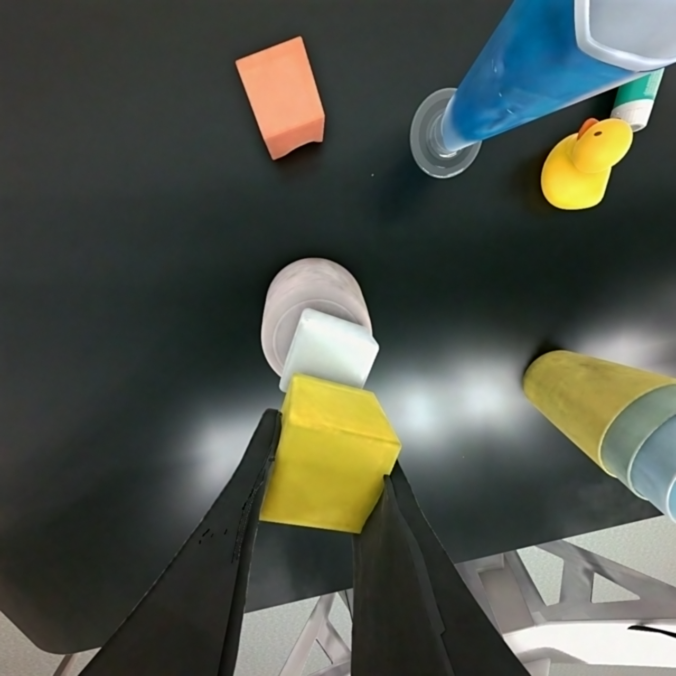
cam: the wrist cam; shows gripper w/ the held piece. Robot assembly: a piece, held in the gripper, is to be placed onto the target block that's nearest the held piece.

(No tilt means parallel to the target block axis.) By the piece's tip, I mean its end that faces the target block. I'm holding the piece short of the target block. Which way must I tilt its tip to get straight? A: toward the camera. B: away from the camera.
A
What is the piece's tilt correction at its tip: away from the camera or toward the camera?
The tip needs 3° toward the camera.
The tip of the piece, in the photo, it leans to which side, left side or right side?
left
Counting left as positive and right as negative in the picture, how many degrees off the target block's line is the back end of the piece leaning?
-2°
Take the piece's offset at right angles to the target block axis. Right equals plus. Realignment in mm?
5.1 mm
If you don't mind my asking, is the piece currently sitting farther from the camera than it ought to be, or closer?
farther
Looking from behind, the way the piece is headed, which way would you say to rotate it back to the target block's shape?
Clockwise.
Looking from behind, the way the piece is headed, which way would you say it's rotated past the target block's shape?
Counterclockwise.
